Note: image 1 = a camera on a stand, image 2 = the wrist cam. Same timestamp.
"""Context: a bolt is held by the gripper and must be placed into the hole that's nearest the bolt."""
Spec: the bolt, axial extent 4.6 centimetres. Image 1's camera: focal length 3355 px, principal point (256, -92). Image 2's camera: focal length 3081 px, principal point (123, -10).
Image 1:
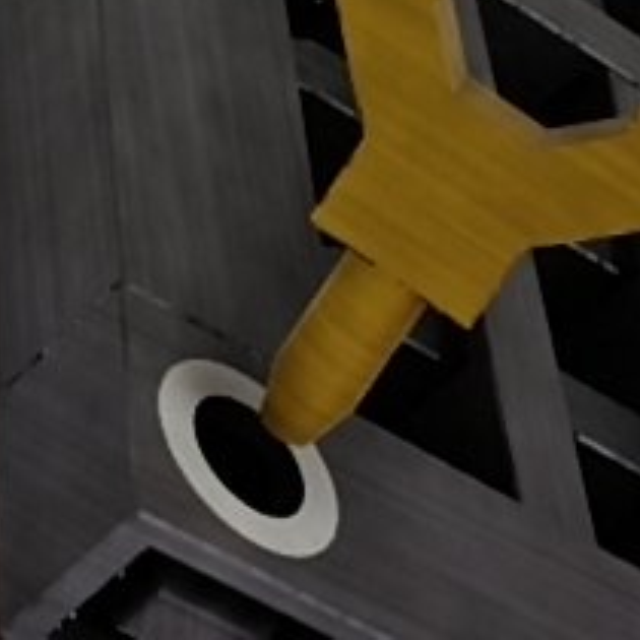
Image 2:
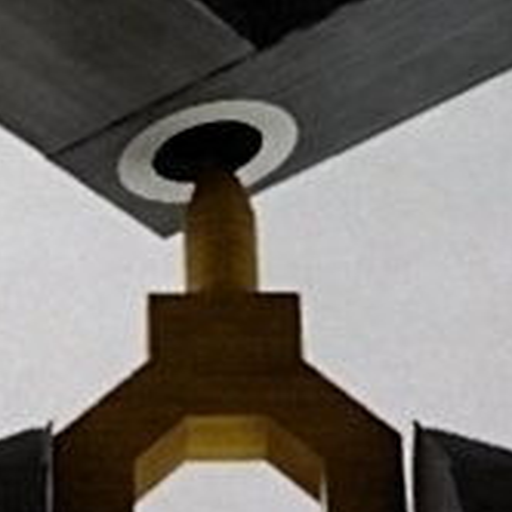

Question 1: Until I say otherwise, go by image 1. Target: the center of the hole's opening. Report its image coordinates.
(249, 456)

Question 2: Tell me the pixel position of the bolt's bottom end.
(282, 431)

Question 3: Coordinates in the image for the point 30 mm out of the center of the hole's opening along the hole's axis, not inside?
(572, 175)

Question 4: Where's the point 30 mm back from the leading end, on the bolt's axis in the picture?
(540, 53)

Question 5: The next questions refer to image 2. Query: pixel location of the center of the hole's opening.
(207, 151)

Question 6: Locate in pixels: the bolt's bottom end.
(218, 181)

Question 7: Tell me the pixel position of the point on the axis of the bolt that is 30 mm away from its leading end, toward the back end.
(228, 488)

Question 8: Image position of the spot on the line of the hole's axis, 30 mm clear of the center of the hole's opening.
(300, 477)

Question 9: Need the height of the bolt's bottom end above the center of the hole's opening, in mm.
3.0 mm

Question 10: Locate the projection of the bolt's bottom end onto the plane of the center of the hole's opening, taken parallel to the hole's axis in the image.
(209, 150)

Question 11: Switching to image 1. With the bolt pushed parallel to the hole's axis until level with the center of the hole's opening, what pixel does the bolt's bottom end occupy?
(251, 457)

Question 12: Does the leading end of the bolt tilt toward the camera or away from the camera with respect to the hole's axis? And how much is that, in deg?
toward, 8°
